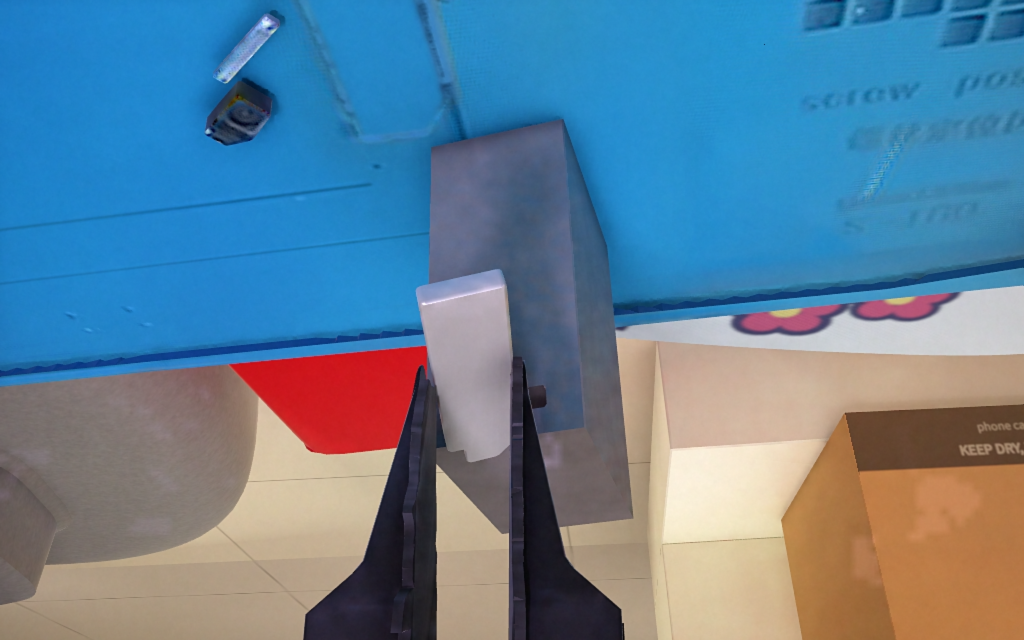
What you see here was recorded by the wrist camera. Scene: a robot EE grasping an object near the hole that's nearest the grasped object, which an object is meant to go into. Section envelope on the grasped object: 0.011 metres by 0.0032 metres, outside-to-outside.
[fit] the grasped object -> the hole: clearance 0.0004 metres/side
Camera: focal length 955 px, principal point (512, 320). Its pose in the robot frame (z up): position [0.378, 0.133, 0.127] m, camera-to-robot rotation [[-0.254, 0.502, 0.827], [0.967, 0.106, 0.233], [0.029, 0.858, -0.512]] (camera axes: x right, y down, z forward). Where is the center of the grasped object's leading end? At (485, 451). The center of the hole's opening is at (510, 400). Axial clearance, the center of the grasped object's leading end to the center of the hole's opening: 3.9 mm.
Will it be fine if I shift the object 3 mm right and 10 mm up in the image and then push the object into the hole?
Not yet. Swing the object's back end 12.4° left and 9.7° down in the image, pivoting on its leading end. Turn it 14.0° clockwise, as seen from its back end. Then make that move, and slide it straight in.
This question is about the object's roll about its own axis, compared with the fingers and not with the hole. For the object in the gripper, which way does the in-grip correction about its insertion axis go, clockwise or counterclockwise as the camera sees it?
clockwise
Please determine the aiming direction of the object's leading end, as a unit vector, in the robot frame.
[0.94, 0.30, 0.16]
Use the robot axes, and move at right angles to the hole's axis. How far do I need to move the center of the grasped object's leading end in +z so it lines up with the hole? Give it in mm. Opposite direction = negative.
-10
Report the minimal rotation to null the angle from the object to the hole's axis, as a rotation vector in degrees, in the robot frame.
[-5, 8, 13]
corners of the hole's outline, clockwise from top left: (475, 395), (545, 384), (546, 406), (476, 417)
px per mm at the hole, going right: 6.0
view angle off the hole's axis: 29.7°
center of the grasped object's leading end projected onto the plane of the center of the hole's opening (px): (492, 460)
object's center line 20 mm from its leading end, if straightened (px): (441, 396)
